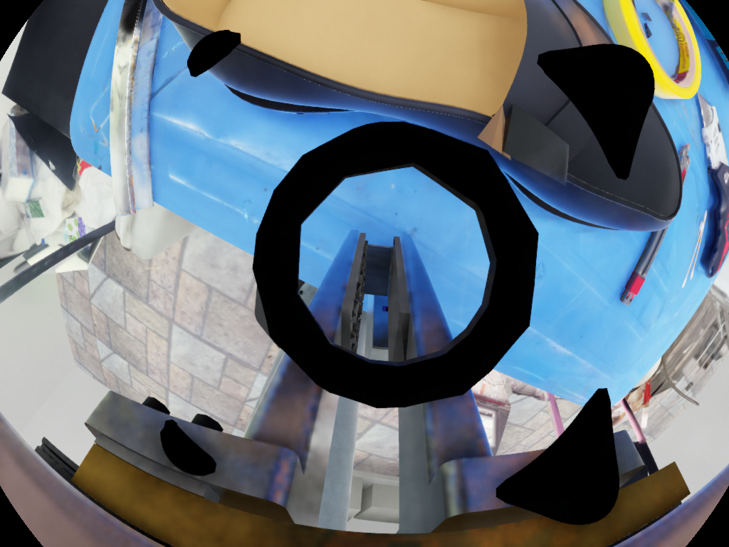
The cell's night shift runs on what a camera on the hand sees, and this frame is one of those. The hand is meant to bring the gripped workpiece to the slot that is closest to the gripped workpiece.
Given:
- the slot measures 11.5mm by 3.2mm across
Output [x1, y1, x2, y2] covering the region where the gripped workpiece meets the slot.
[290, 200, 450, 360]
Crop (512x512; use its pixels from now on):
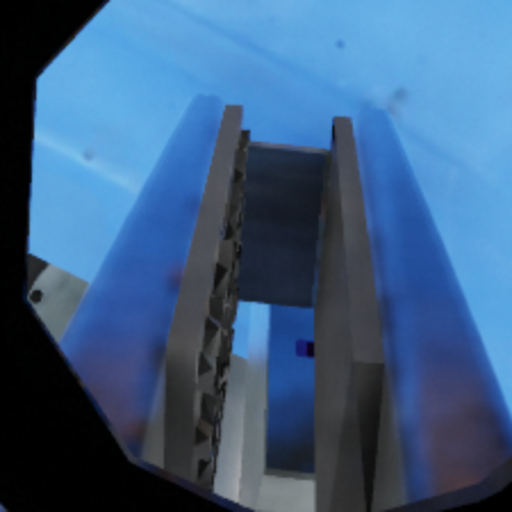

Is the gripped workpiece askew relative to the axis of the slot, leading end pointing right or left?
Right

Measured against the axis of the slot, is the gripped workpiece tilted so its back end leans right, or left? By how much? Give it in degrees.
Left, 4 degrees

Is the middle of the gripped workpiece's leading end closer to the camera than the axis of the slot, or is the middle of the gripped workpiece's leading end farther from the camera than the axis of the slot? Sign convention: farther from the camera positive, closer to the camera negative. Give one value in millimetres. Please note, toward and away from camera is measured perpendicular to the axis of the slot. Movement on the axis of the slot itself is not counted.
-4.8

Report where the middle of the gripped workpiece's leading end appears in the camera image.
[273, 304]

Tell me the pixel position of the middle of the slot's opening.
[350, 354]

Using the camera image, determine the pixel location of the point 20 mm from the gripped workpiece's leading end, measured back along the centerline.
[289, 146]

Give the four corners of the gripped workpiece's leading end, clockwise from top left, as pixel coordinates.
[231, 298], [316, 307], [316, 311], [230, 301]

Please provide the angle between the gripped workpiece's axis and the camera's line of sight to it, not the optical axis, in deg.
59 degrees

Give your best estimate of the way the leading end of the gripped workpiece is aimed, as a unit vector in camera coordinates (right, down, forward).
[-0.07, 0.89, 0.46]

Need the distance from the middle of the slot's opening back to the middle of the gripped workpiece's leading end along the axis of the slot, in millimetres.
7.5 mm

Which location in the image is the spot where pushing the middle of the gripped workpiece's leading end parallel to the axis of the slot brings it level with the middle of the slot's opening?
[263, 357]

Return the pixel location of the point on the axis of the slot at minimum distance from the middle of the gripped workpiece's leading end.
[363, 303]

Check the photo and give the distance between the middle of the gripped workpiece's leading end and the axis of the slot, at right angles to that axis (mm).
11.5 mm
